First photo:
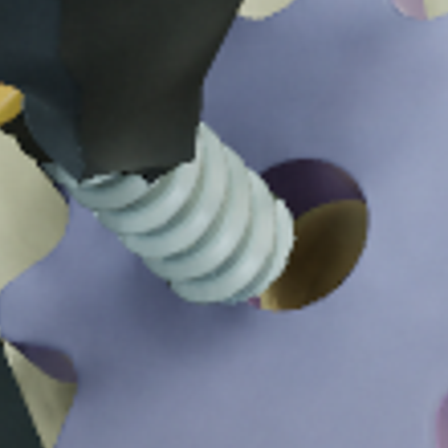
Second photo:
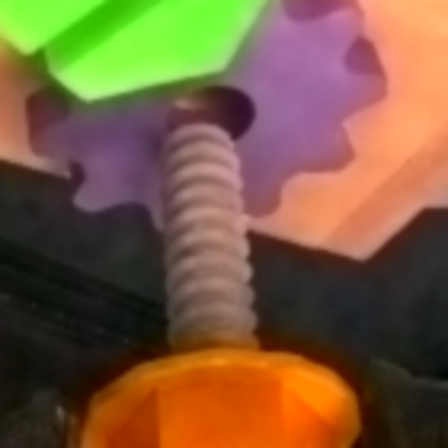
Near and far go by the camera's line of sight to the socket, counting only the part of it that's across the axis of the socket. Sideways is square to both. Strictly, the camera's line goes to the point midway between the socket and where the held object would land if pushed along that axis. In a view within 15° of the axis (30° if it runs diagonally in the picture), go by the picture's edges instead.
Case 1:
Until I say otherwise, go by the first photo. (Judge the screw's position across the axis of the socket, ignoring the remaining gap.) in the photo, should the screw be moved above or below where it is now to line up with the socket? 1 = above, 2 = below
1

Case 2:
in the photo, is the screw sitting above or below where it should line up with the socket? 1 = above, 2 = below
2

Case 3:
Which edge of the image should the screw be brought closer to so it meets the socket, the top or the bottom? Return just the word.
top

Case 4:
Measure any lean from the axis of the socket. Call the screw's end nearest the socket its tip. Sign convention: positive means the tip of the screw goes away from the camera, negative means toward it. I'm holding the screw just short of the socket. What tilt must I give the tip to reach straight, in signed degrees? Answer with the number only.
7

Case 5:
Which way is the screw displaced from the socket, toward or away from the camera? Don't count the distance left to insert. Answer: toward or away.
away

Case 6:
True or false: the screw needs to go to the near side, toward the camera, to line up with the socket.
True
